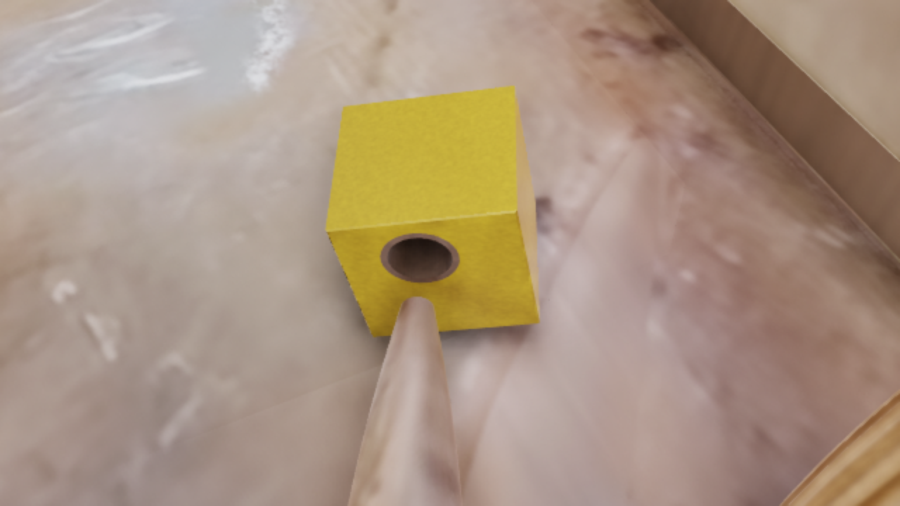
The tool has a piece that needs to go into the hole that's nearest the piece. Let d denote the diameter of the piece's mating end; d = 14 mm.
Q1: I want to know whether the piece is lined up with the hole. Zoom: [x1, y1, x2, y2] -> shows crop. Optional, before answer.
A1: [250, 146, 610, 506]
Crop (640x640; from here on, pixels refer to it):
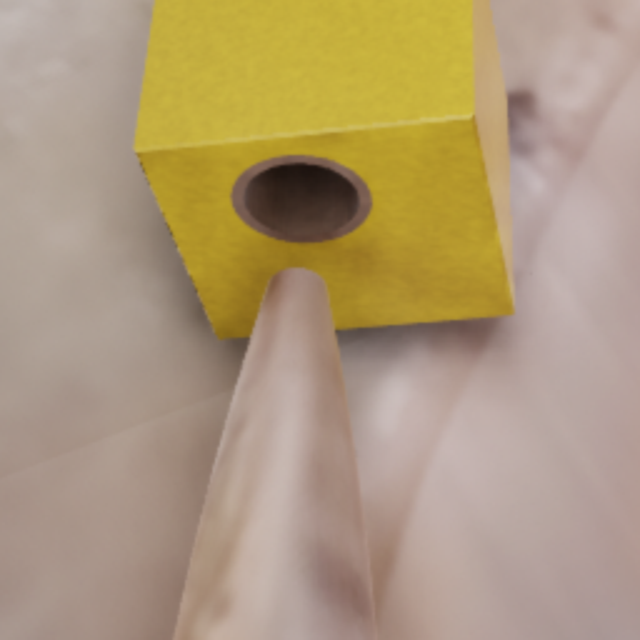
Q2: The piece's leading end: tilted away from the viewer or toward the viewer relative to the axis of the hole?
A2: away
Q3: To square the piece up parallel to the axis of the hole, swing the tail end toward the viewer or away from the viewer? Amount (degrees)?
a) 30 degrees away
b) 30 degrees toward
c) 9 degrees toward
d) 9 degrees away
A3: d
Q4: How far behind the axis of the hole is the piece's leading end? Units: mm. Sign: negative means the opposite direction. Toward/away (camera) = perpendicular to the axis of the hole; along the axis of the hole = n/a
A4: 9.7
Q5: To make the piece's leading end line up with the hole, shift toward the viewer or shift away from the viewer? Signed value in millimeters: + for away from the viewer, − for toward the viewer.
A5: -9.7
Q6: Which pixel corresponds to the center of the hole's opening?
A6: (301, 200)
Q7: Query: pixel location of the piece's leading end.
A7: (297, 279)
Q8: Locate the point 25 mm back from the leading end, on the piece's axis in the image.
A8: (289, 416)
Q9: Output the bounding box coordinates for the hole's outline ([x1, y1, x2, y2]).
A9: [244, 163, 359, 235]
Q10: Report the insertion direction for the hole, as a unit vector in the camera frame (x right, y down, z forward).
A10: [0.03, -0.78, 0.63]
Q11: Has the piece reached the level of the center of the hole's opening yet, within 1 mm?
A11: no
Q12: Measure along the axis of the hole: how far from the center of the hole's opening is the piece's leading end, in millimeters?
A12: 6.4 mm
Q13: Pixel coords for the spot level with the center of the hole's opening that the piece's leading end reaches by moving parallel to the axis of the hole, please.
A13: (299, 242)
